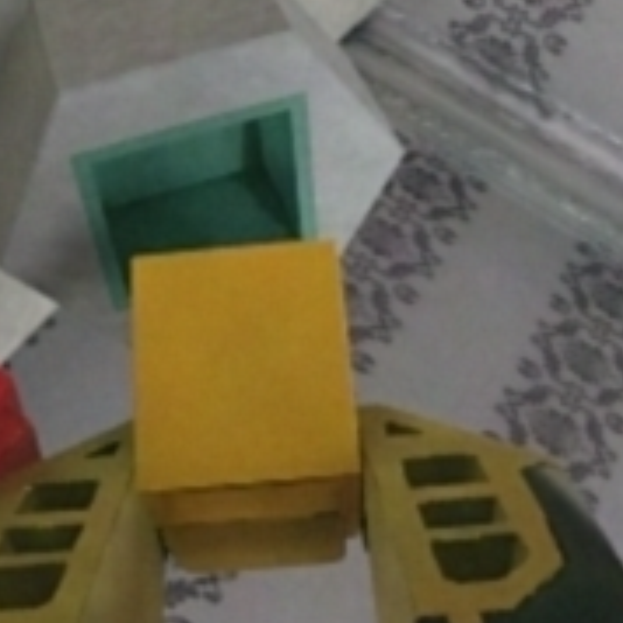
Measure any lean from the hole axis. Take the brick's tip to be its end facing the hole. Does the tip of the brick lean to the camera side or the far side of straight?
It leans to the camera side, by 9°.

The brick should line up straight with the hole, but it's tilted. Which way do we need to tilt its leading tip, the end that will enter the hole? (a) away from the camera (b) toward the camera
a

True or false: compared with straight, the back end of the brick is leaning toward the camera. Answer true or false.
false

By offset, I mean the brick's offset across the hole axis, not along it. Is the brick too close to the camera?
Yes.

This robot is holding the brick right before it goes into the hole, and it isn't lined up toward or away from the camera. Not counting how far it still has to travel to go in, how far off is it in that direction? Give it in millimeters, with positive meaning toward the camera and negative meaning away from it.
+1.8 mm

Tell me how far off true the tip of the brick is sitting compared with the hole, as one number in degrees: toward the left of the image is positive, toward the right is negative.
-15°

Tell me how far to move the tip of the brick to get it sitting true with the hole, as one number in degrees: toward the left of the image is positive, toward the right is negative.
15°

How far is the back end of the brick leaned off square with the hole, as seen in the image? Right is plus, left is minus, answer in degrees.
-15°
